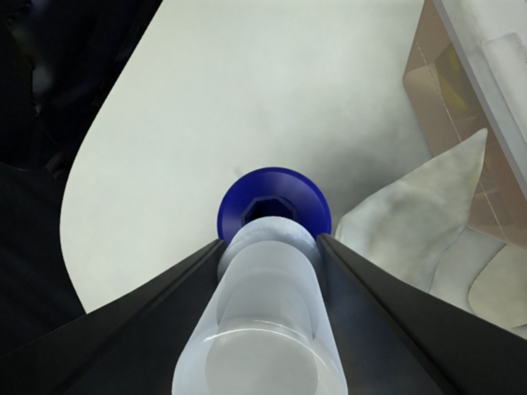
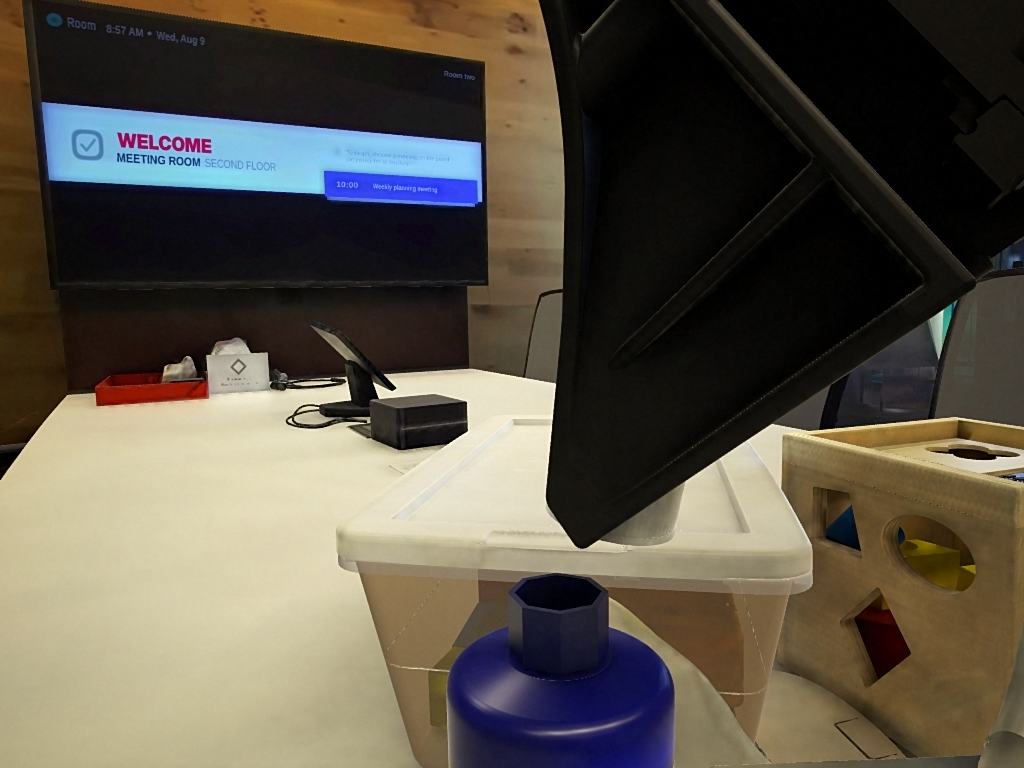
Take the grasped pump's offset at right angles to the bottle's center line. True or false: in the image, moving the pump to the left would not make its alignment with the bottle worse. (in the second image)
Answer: True

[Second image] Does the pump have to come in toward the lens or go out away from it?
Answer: out

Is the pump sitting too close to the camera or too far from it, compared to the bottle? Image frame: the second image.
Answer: Too close

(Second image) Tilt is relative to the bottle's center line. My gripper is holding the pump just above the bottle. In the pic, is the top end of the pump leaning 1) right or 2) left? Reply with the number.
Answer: 1

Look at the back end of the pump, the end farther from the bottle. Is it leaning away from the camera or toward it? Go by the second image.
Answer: Toward it

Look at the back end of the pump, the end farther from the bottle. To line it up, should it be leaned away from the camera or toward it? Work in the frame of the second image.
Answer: Away

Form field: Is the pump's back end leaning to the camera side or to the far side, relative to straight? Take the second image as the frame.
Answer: The back end leans 3° to the camera side.
